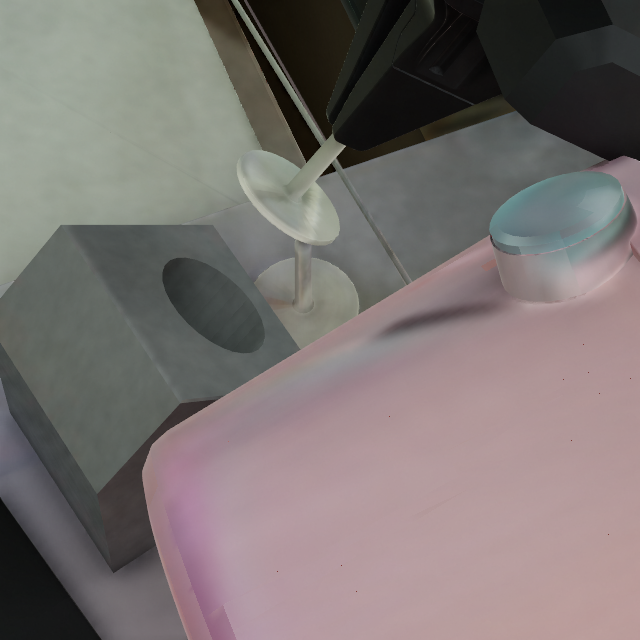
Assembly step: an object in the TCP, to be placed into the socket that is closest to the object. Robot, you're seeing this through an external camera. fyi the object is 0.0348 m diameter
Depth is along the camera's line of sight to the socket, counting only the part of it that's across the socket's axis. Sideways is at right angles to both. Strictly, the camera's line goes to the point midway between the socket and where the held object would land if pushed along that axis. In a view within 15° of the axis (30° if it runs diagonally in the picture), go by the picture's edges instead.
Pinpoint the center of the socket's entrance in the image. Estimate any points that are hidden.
(214, 304)

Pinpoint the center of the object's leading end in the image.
(286, 200)

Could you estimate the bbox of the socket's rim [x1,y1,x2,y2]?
[162, 257, 264, 353]

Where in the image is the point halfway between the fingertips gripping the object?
(346, 137)

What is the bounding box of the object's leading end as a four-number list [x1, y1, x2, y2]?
[235, 154, 335, 246]

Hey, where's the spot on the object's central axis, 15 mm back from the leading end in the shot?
(318, 163)

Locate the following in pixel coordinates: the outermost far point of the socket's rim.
(234, 282)

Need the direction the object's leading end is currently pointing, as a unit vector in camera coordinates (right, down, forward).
[-0.60, 0.65, 0.46]

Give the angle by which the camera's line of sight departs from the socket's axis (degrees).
61

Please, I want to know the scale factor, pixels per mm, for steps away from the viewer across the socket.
1.7

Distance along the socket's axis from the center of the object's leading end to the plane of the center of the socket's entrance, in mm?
33.9 mm

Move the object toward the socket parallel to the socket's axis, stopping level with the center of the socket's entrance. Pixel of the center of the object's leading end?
(215, 279)

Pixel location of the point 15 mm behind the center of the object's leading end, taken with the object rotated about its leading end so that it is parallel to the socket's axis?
(318, 163)

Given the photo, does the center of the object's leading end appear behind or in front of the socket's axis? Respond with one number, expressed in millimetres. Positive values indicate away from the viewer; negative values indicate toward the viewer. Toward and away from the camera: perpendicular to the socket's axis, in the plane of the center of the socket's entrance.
11.5

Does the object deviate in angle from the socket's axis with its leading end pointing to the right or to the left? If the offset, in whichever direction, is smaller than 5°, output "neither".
neither

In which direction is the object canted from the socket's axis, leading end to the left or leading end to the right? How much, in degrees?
0°
